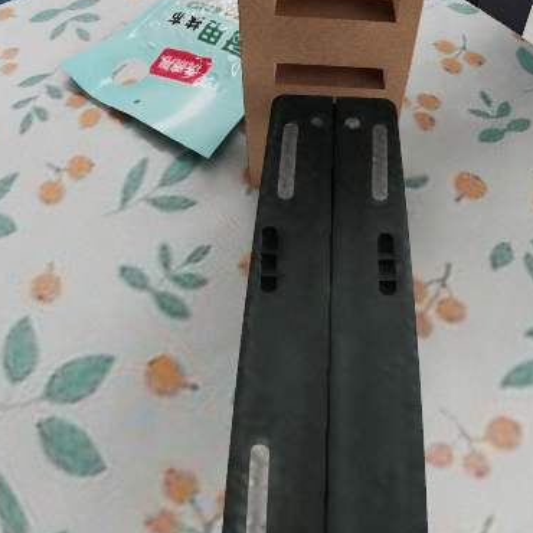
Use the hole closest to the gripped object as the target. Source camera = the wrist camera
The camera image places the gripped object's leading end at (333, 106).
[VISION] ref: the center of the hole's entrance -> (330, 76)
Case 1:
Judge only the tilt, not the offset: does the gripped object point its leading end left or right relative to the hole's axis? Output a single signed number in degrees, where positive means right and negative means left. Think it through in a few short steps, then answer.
Leading end at (333, 106)
50 mm back along its center line: (332, 183)
If it were straight, that would be at (333, 184)
The difference has a component of 0.9 px left
At about 2.29 px/mm, that's 0.9 / 2.29 = 0.4 mm
Its tail end leans asin(0.4 / 50) = 0° that way
Answer: 0
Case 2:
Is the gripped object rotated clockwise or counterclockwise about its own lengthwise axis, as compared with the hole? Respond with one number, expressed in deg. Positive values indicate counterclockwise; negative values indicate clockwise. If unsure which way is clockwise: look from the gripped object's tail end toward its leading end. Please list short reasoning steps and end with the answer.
Across its leading end, its midline runs from (279, 103) to (388, 108)
Matched to the hole, that would run from (279, 103) to (388, 109)
So it's rolled about 1° counterclockwise
Answer: 1
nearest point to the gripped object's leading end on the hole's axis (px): (329, 108)
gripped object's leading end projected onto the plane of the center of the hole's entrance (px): (334, 73)
